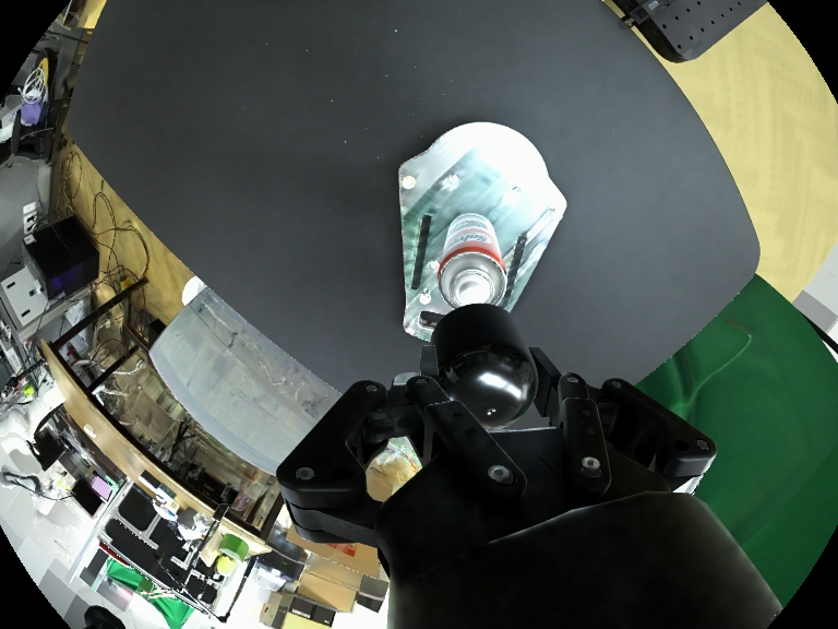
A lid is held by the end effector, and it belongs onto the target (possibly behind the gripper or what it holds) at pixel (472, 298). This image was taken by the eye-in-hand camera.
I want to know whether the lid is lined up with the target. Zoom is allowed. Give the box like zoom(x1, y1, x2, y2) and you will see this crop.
zoom(370, 250, 550, 430)
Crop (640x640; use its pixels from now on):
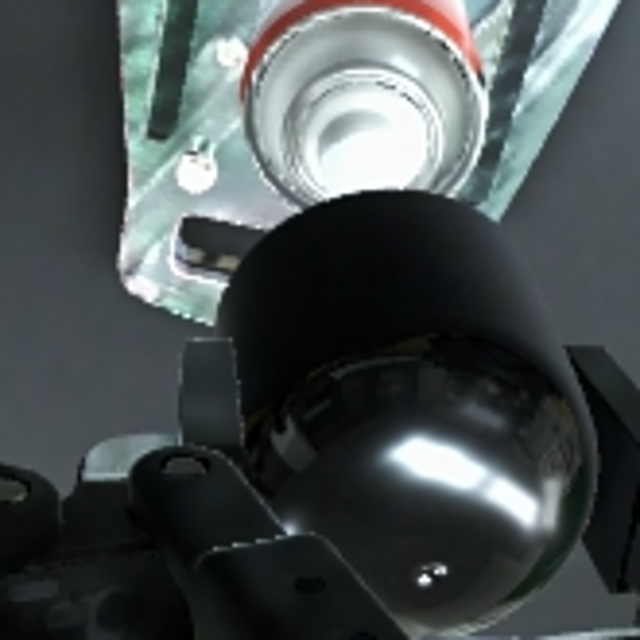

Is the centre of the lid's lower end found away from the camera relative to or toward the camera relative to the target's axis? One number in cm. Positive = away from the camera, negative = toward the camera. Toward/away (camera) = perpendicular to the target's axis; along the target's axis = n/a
0.93

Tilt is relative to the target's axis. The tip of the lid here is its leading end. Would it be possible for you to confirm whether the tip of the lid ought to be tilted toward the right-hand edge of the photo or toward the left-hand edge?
It ought to be tilted toward the right-hand edge.

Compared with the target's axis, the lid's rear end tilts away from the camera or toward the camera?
away
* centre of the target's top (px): (363, 173)
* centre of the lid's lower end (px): (378, 332)
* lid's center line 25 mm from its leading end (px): (400, 434)
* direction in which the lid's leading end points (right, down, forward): [0.02, -0.50, 0.86]
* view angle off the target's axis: 26°
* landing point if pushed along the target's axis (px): (377, 218)
